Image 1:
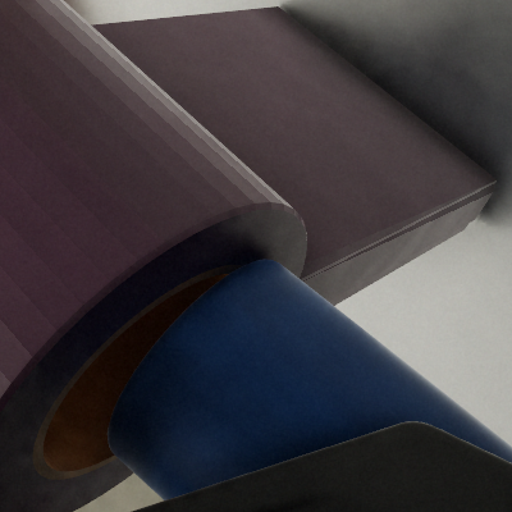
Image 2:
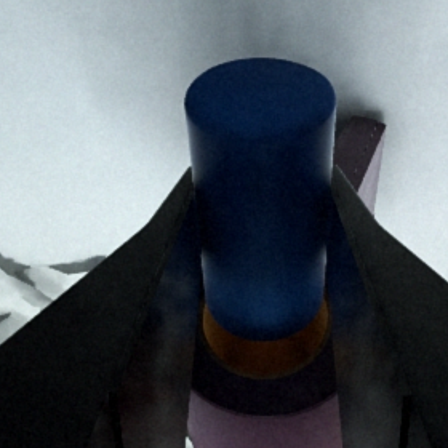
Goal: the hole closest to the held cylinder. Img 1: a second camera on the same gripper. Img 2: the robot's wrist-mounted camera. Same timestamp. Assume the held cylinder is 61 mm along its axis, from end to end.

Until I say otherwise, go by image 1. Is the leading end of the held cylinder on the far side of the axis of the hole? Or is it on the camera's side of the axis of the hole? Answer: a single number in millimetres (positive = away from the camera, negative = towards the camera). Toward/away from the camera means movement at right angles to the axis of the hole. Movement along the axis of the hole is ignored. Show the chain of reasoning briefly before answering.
Image 1: leading end at (194, 353), hole at (153, 376)
Image 2: leading end at (264, 293), hole at (265, 314)
Let g be the gap along the axis, d the offset away from image 1's camera, and s the offset to the right in image 1
s ≈ 5.3 mm
In image 1 it looks 1.4 mm out along the axis: 0.94 g + 0.34 d - 0.01 s = 1.4
In image 2 it looks 0.0 mm across the axis (right is positive): 0.97 d - 0.25 s = 0.0
Solving: g = 1.1 mm, d = 1.4 mm
=> 1.4

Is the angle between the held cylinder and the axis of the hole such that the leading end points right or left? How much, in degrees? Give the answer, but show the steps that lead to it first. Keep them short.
Leading end at (194, 353)
10 mm back along its center line: (257, 408)
If it were straight, that would be at (251, 413)
The difference has a component of 7.5 px right
At about 8.81 px/mm, that's 7.5 / 8.81 = 0.9 mm
Its back end leans asin(0.9 / 10) = 5° that way, so its leading end points left
=> 5 deg left

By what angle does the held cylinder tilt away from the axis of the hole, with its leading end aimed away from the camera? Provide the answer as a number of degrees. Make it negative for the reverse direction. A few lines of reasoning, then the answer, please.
Leading end at (194, 353)
10 mm back along its center line: (257, 408)
If it were straight, that would be at (251, 413)
The difference has a component of 0.9 px away from the camera
At about 2.25 px/mm, that's 0.9 / 2.25 = 0.4 mm
Its back end leans asin(0.4 / 10) = 2° that way, so its leading end points towards the camera
=> -2

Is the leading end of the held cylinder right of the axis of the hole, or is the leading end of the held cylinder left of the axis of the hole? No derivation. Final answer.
right
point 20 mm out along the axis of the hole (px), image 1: (270, 504)
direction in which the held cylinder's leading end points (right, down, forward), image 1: [-0.74, -0.58, 0.35]
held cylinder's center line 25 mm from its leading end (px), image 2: (263, 223)
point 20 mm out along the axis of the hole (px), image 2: (263, 267)
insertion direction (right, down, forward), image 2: [0.05, 0.74, 0.67]
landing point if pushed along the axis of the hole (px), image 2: (264, 295)
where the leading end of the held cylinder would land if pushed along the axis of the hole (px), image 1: (188, 347)

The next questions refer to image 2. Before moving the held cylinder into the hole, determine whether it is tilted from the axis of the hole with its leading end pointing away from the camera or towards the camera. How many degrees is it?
5 deg towards

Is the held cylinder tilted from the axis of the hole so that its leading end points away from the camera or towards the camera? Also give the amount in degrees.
5 deg towards
